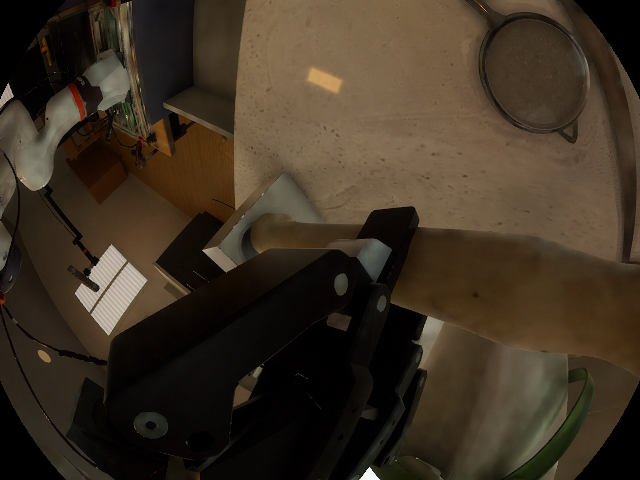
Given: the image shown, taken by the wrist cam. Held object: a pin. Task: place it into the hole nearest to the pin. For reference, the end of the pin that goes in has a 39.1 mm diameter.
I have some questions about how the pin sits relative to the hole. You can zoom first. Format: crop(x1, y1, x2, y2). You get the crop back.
crop(190, 130, 380, 320)
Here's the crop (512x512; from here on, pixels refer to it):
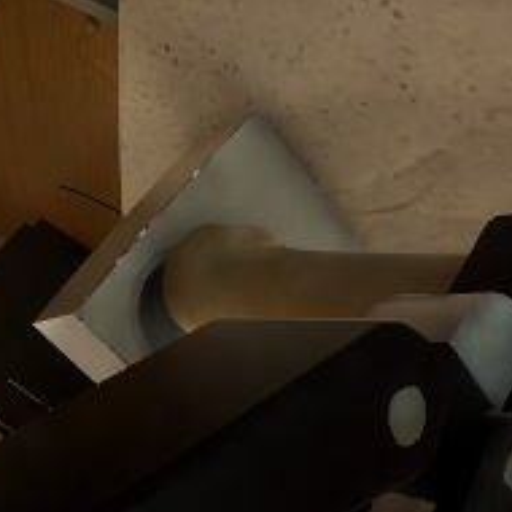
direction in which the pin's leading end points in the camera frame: [-0.59, -0.12, 0.80]
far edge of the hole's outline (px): (239, 302)

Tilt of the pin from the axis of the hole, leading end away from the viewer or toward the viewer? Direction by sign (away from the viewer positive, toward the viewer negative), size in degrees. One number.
10

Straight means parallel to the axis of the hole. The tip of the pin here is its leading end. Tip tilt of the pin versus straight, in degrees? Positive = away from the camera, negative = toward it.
+10°
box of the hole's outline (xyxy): [138, 253, 240, 373]

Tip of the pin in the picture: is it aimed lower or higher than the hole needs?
higher
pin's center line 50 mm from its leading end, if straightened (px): (312, 258)

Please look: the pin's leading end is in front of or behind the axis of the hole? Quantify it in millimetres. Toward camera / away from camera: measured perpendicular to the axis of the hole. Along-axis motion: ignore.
behind, 7.7 mm

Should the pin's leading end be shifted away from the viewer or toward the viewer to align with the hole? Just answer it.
toward
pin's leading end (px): (214, 280)
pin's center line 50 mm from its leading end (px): (292, 298)
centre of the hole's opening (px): (191, 313)
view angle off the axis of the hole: 30°
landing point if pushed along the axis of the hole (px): (205, 282)
